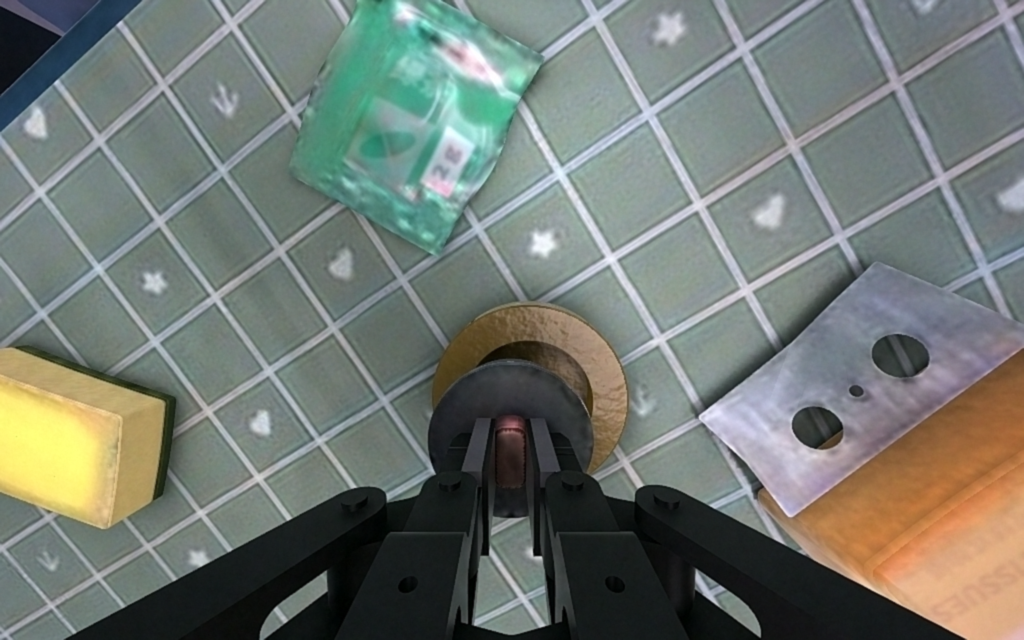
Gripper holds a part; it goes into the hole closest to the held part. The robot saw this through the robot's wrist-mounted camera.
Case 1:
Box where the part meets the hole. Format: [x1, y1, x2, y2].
[400, 220, 690, 510]
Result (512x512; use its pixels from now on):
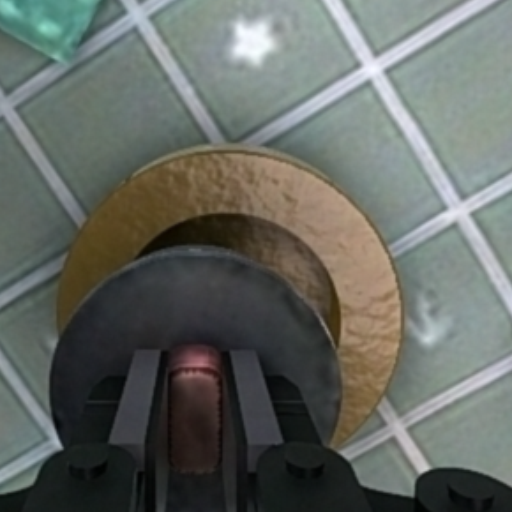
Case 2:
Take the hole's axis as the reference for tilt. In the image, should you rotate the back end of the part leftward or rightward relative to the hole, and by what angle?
Leftward, 4°
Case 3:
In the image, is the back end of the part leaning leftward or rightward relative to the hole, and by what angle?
Rightward, 4°
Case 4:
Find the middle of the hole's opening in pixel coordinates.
(226, 323)
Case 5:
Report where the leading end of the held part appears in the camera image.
(195, 357)
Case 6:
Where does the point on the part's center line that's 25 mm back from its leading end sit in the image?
(195, 418)
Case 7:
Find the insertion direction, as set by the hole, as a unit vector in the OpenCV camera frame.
[0.06, -0.15, 0.99]
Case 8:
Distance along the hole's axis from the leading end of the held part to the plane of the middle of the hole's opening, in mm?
23.8 mm
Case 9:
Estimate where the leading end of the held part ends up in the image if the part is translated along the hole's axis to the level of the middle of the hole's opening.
(201, 318)
